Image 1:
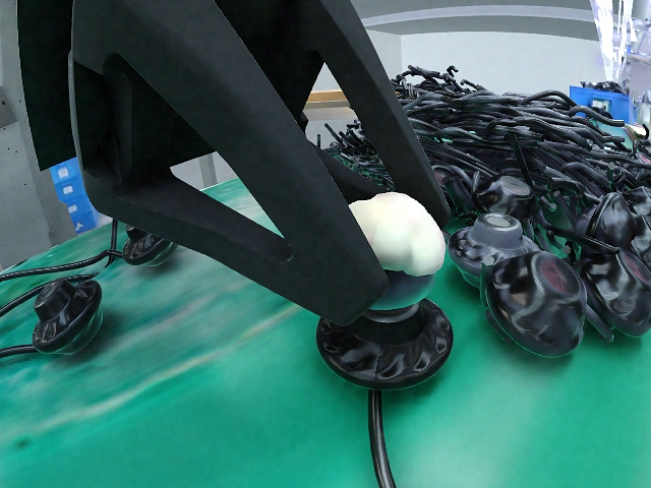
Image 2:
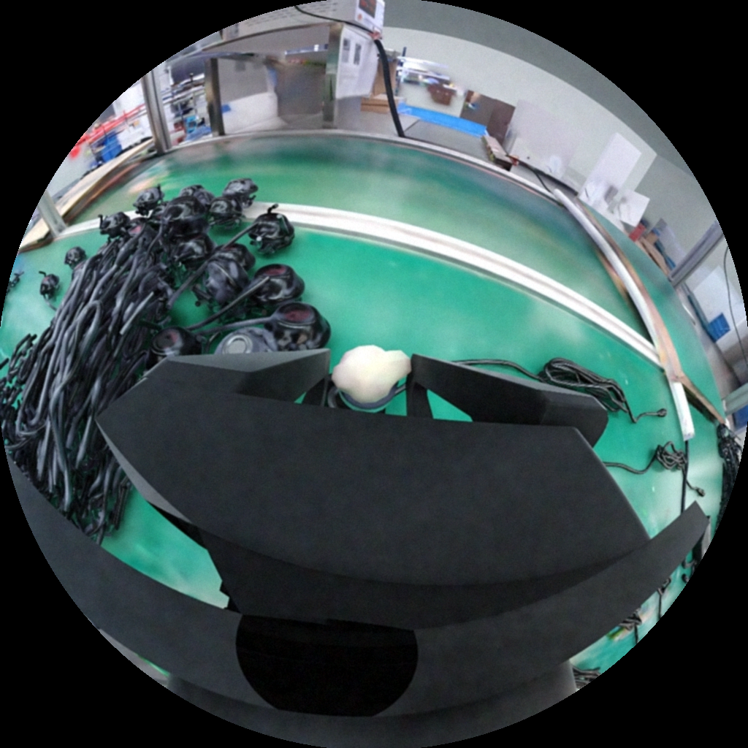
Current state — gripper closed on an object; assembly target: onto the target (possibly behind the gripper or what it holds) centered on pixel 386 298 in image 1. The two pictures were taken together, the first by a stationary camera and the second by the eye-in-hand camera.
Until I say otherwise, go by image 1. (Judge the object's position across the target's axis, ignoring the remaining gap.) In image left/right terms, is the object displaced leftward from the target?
Yes

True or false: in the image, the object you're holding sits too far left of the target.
True

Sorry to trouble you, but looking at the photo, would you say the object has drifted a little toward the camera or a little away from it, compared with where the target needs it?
toward

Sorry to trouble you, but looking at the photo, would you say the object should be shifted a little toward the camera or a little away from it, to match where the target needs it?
away
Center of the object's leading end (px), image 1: (380, 275)
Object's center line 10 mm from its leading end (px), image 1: (381, 235)
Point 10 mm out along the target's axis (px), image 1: (388, 267)
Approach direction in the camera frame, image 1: [0.06, 0.88, 0.47]
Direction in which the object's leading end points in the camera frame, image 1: [0.08, 0.88, 0.46]
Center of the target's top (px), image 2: (346, 398)
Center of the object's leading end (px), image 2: (367, 384)
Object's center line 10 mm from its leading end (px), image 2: (369, 375)
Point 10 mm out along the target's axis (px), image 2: (347, 390)
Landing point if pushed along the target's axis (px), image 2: (364, 395)
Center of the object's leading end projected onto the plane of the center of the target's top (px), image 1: (379, 318)

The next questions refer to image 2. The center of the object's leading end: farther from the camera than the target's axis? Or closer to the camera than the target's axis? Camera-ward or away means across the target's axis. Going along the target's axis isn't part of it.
Farther
